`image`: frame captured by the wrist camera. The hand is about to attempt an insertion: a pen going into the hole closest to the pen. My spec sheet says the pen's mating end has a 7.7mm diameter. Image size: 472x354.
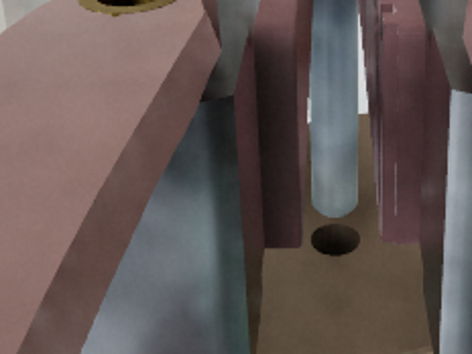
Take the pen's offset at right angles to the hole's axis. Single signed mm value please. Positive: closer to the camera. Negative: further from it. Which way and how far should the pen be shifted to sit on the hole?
2.5
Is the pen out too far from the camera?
Yes
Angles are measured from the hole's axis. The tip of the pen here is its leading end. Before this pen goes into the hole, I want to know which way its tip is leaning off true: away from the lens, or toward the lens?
Away from the lens
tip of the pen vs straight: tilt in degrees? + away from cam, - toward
+4.3°
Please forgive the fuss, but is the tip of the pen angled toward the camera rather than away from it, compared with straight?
No
